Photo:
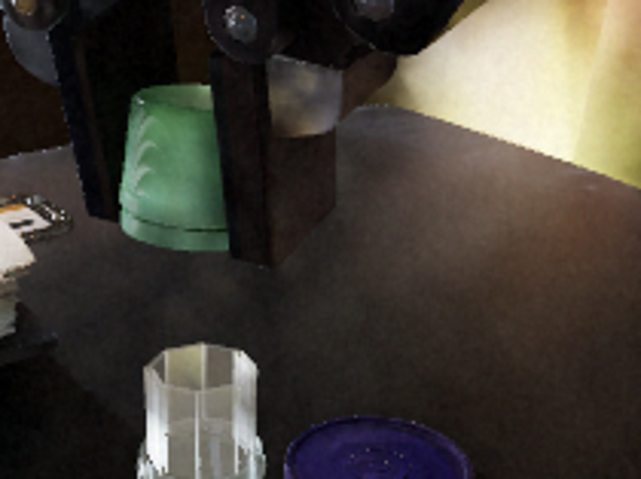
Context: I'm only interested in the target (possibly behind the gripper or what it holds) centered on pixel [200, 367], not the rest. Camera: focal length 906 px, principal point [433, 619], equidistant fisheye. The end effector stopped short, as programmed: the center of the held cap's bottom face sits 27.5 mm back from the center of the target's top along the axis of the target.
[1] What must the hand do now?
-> Tilt the held cap's tail end 5° left, pivoting on its bottom. Then guide it straight on.
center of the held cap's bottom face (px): [194, 226]
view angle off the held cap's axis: 72°
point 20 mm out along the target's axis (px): [201, 265]
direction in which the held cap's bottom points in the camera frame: [-0.21, 0.73, 0.65]
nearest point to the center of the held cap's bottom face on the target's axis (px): [202, 225]
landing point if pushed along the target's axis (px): [193, 370]
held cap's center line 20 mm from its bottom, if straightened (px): [199, 111]
